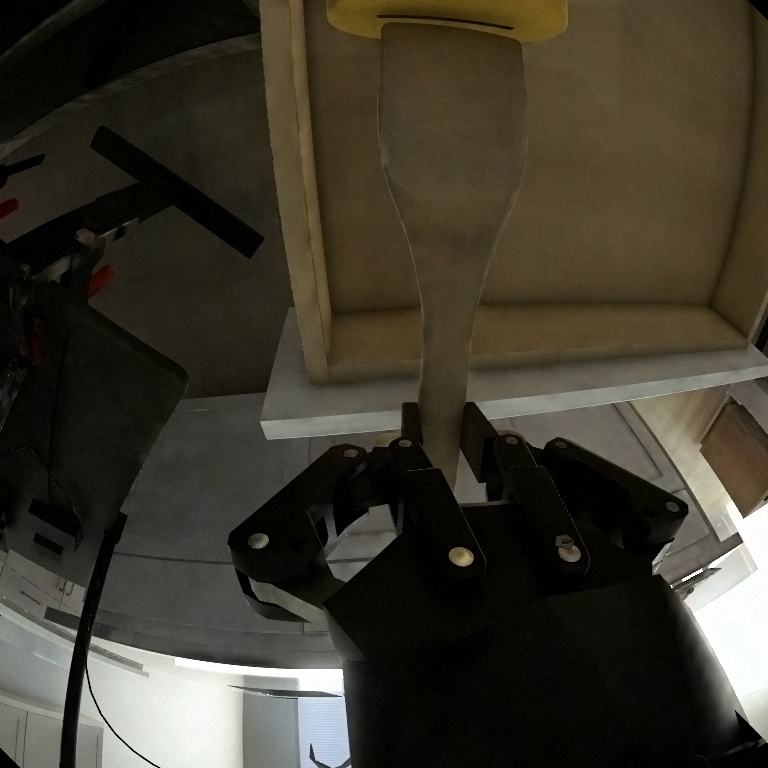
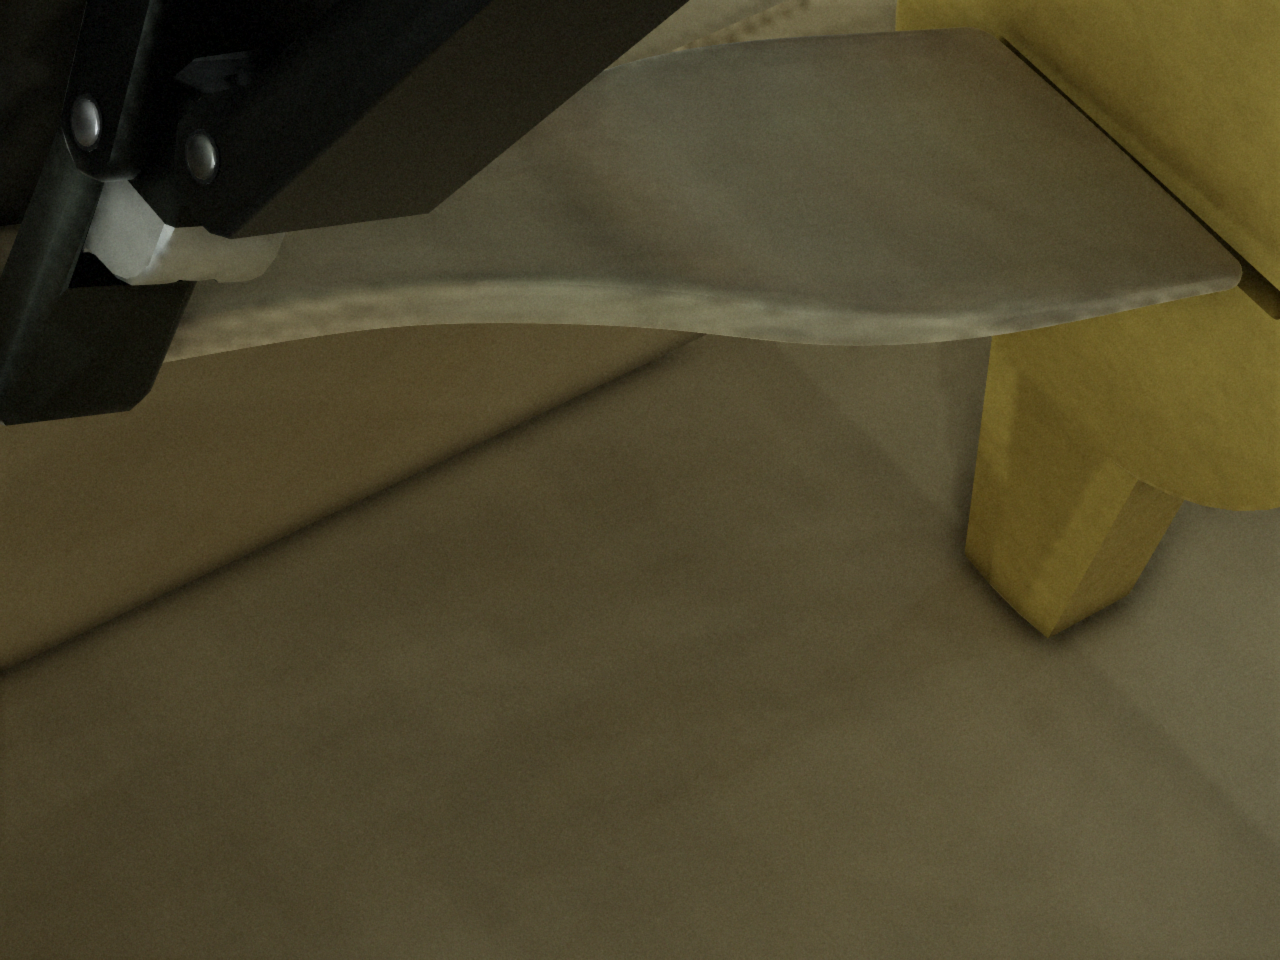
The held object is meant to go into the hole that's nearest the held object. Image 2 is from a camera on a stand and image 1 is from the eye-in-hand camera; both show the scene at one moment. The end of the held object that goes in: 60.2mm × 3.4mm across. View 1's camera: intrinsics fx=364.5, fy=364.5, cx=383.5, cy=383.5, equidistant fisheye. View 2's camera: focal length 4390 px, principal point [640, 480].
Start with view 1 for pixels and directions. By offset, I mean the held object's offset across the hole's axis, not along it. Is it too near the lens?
Yes
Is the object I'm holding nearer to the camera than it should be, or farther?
It's nearer than it should be.
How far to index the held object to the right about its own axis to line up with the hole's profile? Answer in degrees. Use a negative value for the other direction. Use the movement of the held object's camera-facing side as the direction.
3
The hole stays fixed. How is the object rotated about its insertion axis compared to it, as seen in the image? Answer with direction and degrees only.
counterclockwise 3 degrees
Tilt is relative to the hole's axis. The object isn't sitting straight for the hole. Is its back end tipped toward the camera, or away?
Toward
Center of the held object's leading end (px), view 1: [453, 27]
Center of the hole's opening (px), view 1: [447, 19]
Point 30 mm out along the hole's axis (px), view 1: [449, 77]
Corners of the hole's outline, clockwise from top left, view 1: [376, 14], [515, 27], [511, 30], [375, 18]
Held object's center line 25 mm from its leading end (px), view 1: [454, 73]
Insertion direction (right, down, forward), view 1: [-0.03, -0.77, -0.63]
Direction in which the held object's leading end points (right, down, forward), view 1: [0.01, -0.92, -0.40]
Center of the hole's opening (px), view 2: [1134, 174]
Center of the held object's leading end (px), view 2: [1115, 151]
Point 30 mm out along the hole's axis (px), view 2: [975, 250]
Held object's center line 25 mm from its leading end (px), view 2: [987, 169]
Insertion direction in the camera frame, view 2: [0.78, -0.38, 0.49]
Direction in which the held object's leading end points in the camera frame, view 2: [0.76, -0.14, 0.64]
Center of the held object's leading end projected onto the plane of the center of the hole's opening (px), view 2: [1148, 136]
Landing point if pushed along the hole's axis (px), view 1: [453, 14]
